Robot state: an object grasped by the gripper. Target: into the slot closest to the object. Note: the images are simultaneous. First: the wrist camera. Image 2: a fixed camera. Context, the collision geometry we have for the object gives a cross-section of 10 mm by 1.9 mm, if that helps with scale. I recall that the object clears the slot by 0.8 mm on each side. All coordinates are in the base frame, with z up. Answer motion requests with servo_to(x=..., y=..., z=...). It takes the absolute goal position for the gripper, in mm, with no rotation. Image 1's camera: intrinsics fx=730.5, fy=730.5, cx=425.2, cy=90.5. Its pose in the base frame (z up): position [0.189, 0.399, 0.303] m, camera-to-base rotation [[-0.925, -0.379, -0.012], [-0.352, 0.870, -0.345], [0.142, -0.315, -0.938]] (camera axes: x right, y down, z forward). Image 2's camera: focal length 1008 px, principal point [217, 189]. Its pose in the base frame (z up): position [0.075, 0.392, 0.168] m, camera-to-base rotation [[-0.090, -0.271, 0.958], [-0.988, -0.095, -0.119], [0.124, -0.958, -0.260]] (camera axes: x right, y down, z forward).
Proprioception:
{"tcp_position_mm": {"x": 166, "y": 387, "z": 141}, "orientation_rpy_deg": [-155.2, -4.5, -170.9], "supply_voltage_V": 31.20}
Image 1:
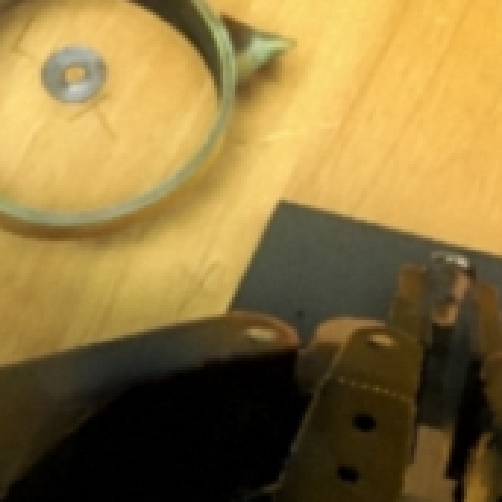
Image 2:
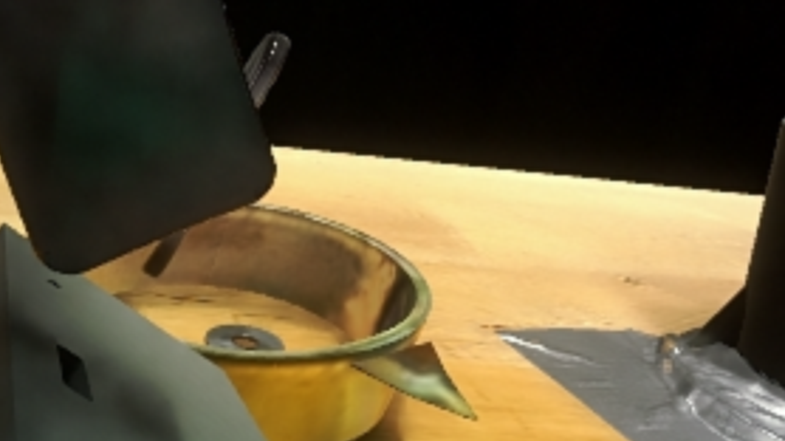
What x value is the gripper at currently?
166 mm

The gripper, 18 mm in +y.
servo_to(x=166, y=405, z=141)
